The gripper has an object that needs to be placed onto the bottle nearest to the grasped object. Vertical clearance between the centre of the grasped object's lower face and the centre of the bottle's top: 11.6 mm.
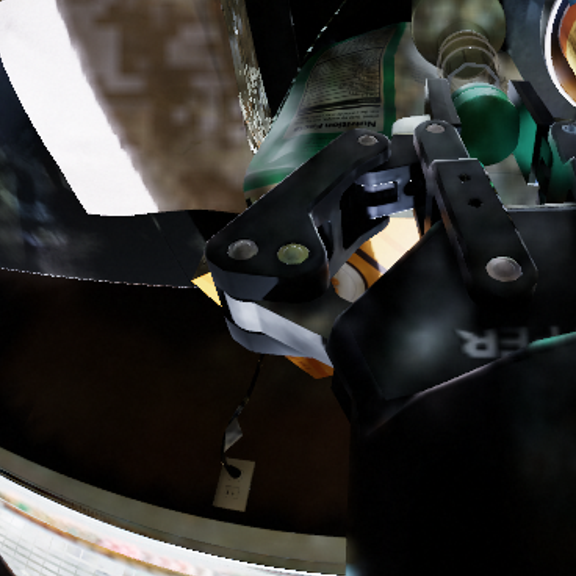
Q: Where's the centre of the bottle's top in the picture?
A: [472, 87]
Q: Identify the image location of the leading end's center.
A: [476, 115]
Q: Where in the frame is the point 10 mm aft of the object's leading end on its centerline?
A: [481, 125]
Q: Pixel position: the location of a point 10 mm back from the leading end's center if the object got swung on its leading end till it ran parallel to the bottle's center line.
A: [479, 130]
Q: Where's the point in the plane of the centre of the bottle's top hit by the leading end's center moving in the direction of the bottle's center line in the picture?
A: [473, 100]
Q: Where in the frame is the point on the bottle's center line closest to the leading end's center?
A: [475, 101]
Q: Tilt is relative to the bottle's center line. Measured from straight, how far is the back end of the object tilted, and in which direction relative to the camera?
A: 10°, toward the camera
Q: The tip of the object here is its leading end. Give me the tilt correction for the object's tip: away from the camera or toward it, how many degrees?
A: Toward the camera, 10°
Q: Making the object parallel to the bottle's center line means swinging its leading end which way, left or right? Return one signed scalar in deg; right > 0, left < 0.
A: 6
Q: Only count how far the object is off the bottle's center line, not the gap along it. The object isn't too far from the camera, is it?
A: Yes, it is.
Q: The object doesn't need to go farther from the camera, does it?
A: No, it doesn't.
